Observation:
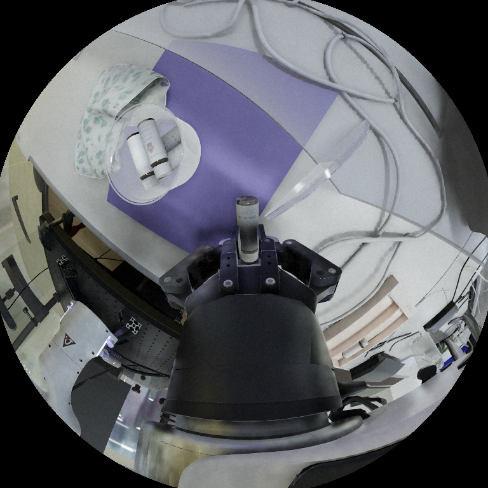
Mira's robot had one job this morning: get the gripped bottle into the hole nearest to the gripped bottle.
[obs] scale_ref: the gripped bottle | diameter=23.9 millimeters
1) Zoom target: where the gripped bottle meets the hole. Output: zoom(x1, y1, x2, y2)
zoom(180, 180, 300, 300)
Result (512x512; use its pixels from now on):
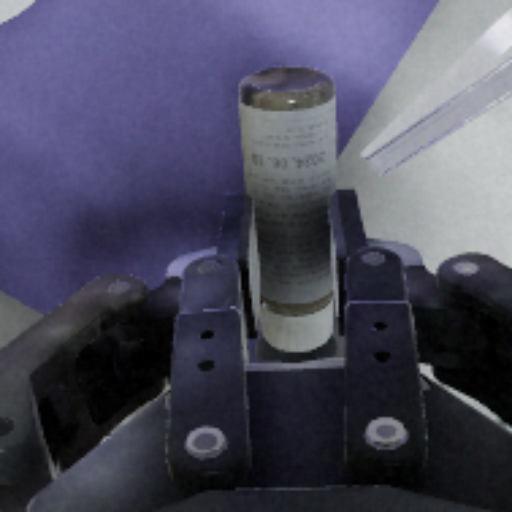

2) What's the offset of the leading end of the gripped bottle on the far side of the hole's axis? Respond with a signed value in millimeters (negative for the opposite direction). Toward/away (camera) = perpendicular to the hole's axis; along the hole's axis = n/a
0.6

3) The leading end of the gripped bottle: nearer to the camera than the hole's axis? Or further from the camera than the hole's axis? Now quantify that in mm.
Further, 0.6 mm

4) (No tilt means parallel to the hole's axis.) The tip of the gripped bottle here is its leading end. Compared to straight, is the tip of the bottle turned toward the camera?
No

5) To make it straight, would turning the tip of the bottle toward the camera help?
Yes
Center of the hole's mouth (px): (296, 347)
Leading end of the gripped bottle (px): (297, 330)
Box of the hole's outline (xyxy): [255, 326, 337, 370]
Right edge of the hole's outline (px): (337, 345)
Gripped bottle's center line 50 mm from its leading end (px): (290, 179)
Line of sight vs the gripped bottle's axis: 51°
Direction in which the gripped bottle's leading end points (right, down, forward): [0.05, 0.83, 0.56]
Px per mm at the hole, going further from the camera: 1.8

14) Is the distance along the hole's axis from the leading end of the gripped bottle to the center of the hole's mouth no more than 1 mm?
No
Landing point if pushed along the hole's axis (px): (298, 346)
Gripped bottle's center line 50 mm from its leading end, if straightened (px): (291, 170)
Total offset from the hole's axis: 0.8 mm
